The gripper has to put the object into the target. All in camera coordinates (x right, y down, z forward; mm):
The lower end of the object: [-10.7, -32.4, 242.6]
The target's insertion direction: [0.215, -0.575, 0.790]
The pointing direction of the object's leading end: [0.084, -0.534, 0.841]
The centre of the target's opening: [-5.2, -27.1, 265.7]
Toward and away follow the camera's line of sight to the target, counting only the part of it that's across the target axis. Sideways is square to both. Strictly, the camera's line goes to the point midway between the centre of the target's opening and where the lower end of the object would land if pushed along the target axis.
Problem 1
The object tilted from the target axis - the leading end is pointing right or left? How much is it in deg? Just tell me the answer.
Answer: 5.5 deg left
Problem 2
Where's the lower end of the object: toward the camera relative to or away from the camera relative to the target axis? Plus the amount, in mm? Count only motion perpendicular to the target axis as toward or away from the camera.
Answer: 15.5 mm toward
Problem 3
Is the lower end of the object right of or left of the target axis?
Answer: Left
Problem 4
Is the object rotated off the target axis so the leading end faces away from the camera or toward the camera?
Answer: Away
